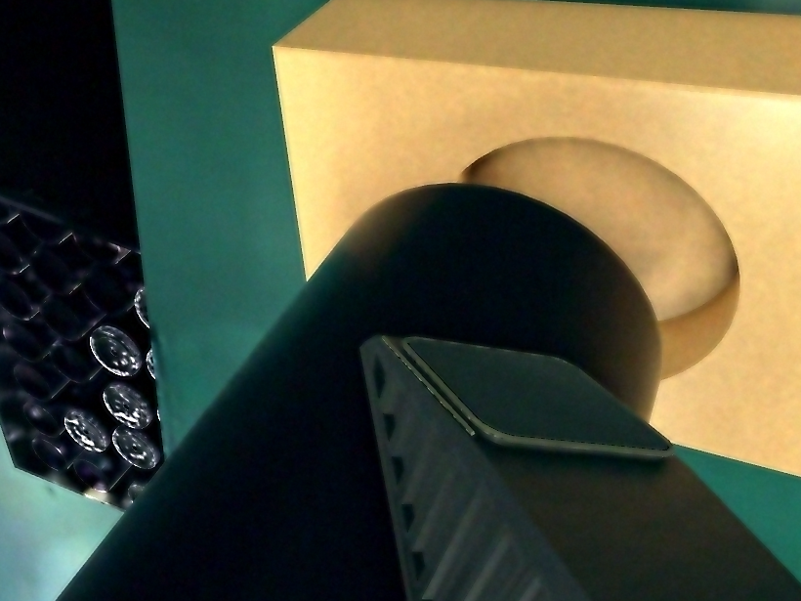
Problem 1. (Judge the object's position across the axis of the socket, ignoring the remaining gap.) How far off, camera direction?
5.7 mm too close to the camera.
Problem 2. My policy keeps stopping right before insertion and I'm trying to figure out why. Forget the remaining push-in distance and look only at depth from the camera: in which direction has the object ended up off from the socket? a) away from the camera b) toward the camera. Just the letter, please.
b
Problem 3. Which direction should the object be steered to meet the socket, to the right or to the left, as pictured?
It should be steered to the right.
